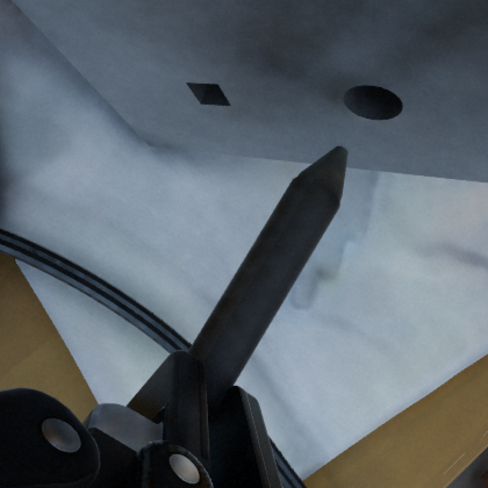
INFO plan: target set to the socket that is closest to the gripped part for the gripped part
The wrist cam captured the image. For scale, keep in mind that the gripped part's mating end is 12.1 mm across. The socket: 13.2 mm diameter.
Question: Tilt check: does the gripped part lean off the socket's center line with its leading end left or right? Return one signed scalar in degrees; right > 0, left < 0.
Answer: 12

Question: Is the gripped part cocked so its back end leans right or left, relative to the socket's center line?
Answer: Left

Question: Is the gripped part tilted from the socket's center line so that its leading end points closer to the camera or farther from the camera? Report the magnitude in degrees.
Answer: Farther, 8 deg

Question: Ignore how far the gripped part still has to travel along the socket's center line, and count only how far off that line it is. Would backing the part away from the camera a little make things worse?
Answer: No

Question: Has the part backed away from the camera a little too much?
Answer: No

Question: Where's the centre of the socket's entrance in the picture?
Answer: [372, 103]

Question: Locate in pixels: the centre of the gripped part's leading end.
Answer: [342, 149]

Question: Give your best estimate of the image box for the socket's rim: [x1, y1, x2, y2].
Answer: [343, 85, 402, 120]

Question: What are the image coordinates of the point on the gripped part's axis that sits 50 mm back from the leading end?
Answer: [228, 339]

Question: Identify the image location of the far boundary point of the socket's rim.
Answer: [367, 118]

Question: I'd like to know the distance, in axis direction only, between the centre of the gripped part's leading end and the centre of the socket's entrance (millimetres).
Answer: 12 mm

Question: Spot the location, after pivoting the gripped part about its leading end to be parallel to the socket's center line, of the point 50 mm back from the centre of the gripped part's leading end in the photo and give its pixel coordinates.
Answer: [271, 363]

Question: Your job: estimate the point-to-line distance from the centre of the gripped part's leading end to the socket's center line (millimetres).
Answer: 3 mm
